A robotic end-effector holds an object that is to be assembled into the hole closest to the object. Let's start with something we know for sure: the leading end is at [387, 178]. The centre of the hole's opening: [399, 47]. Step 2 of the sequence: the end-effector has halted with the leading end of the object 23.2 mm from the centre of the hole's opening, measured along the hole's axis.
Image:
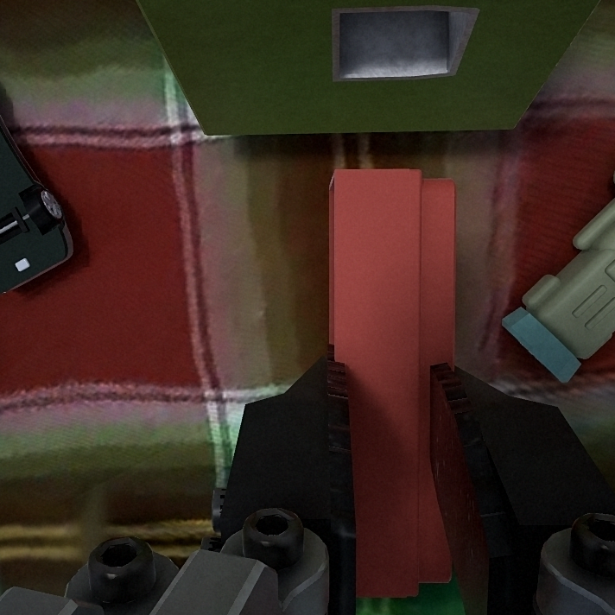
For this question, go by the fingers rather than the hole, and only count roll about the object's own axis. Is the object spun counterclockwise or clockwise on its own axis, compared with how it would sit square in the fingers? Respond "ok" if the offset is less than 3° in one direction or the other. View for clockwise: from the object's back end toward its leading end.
ok
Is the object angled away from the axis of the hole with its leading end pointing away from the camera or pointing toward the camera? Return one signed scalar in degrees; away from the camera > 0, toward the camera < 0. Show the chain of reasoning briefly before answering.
If it were straight, the object would be seen about 74° from end-on
It's seen about 83° from end-on
Its back end leans 83 - 74 = 9° away from the camera, so its leading end points toward the camera
=> -9
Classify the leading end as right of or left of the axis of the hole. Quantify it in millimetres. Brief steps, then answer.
Leading end at [387, 178], hole at [399, 47]
Gap along the axis ≈ 23.2 mm
Pushed straight in, it lands at [386, 43]
Its miss has a component of 12.1 px left
Scale that way ≈ 5.98 px/mm
Offset = 12.1 / 5.98 = 2.0 mm
=> Left, 2.0 mm
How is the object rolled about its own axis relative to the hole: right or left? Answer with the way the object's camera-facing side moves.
Right
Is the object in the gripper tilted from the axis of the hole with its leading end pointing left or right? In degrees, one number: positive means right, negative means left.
1
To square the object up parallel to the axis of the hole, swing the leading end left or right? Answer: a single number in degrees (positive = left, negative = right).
1
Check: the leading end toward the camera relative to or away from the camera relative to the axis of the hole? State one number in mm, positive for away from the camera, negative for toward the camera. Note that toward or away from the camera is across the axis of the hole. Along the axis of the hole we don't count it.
-1.6
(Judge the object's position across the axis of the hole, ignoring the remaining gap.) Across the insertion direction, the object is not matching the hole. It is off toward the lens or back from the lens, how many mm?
Toward the lens, 1.6 mm.
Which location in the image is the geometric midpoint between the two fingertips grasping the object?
[379, 369]
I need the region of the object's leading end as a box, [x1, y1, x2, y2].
[329, 168, 453, 186]
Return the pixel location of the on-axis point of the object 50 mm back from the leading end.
[386, 474]
